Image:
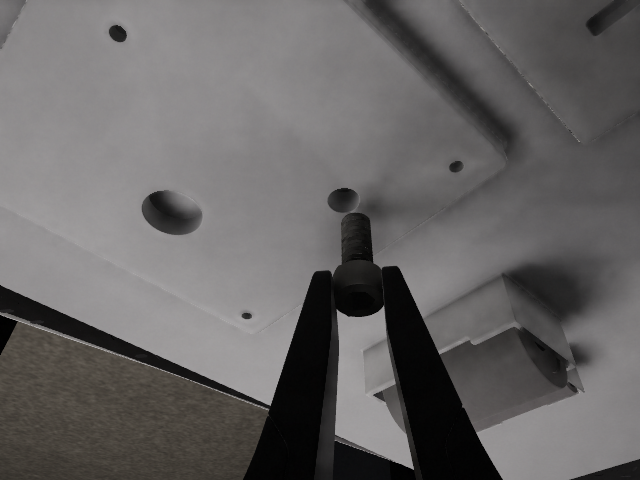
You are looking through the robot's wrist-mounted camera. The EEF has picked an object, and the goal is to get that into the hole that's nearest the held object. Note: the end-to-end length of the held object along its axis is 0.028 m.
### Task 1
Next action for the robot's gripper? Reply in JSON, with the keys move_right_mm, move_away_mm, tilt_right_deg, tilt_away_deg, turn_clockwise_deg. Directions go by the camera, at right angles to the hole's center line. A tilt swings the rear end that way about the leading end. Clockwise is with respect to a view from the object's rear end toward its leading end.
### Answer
{"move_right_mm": -3.1, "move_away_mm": -3.2, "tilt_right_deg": 0, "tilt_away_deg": 1, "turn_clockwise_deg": 0}
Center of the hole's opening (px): [343, 200]
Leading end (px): [355, 222]
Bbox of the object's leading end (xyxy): [341, 211, 370, 232]
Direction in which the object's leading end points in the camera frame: [0.02, -0.70, 0.72]
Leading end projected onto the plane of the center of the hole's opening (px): [354, 209]
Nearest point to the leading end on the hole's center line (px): [344, 214]
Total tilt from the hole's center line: 1°
